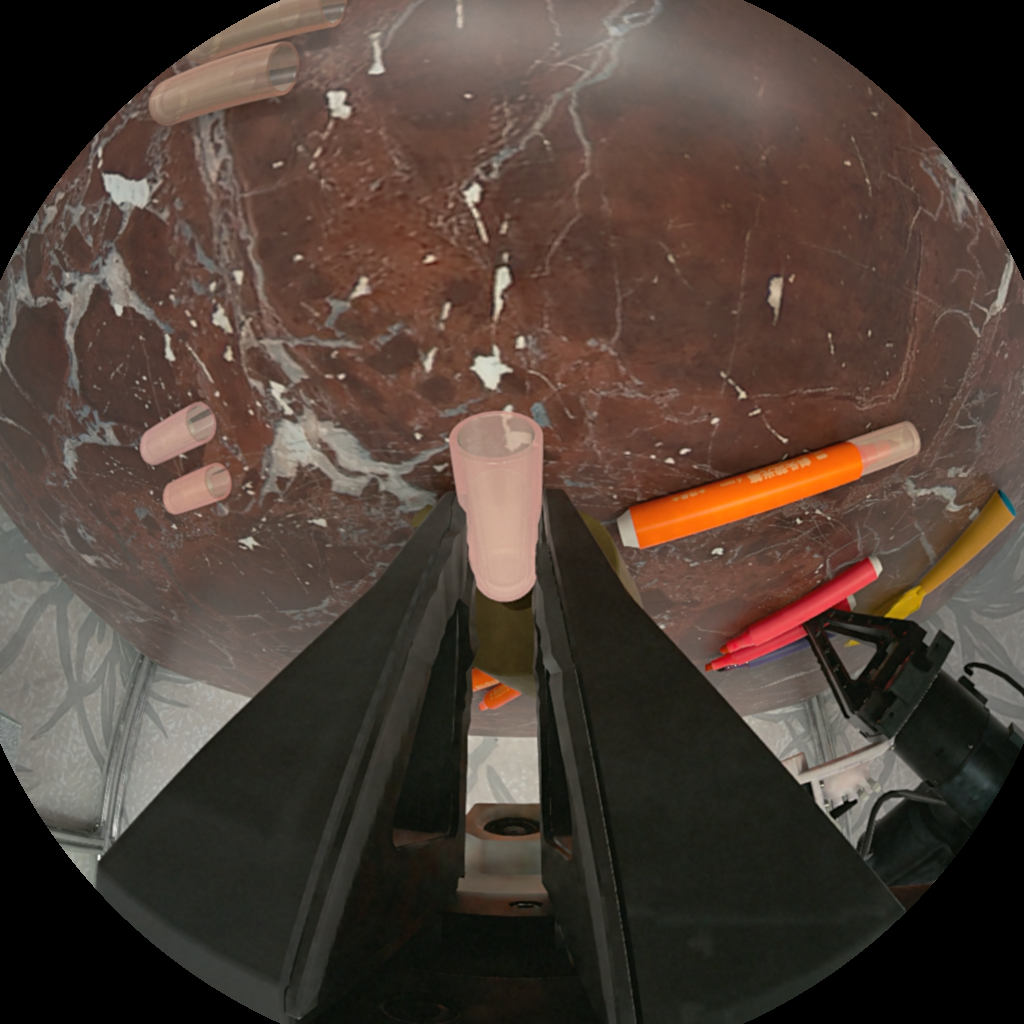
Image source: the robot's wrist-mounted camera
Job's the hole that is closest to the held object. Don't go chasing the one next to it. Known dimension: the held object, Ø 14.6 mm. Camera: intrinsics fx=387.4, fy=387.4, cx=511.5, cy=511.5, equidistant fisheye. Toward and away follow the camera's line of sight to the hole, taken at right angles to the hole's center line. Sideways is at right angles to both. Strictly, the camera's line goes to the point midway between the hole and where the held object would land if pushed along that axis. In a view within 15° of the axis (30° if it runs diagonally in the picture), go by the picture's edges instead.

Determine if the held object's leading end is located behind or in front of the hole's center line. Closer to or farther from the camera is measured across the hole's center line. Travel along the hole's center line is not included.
In front
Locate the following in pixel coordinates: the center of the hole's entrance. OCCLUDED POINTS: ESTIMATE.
[523, 581]
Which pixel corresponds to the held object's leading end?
[505, 573]
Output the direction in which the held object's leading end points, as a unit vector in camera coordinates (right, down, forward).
[0.03, 0.70, 0.71]
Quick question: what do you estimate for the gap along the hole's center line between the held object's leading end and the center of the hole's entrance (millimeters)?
9 mm
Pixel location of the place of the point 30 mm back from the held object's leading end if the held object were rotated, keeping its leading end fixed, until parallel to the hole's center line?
[419, 483]
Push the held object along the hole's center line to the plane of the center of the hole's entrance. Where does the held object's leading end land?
[524, 593]
